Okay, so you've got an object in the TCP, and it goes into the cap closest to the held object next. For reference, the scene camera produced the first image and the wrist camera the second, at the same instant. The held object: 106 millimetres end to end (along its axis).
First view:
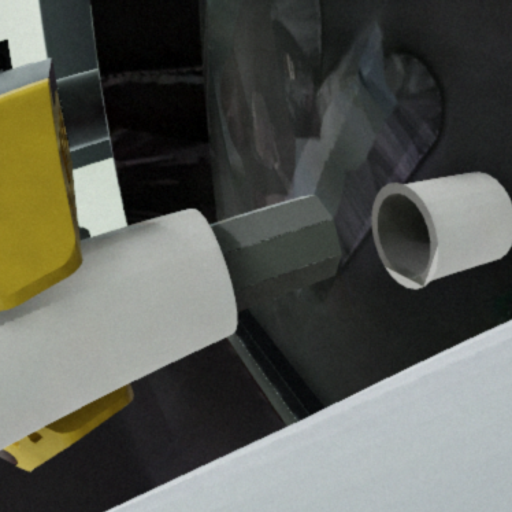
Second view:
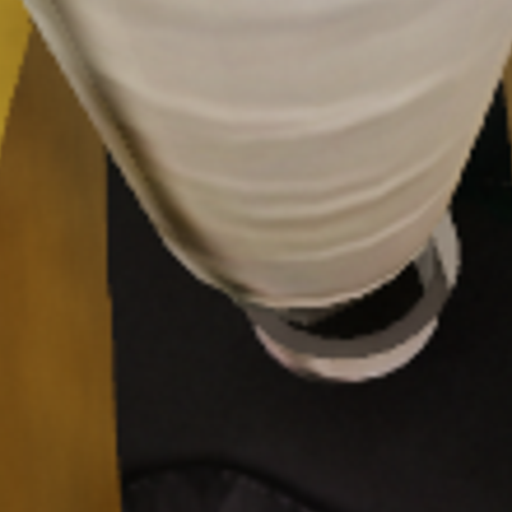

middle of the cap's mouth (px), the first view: (402, 236)
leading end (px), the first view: (318, 235)
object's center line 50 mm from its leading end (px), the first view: (66, 326)
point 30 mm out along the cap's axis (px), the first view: (275, 274)
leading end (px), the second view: (299, 238)
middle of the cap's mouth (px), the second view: (343, 256)
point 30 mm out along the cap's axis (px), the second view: (342, 178)
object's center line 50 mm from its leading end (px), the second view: (291, 47)
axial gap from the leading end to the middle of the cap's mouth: 19.2 mm
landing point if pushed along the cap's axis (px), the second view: (304, 281)
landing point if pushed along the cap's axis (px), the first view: (397, 214)
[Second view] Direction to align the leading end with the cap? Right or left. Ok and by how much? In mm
right, 4.0 mm
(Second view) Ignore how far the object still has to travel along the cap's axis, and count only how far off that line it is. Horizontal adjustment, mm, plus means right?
4.0 mm
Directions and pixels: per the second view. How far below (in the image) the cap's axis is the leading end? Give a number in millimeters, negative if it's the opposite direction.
2.6
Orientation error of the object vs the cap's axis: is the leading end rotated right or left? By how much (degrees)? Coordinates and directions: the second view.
left, 1 deg
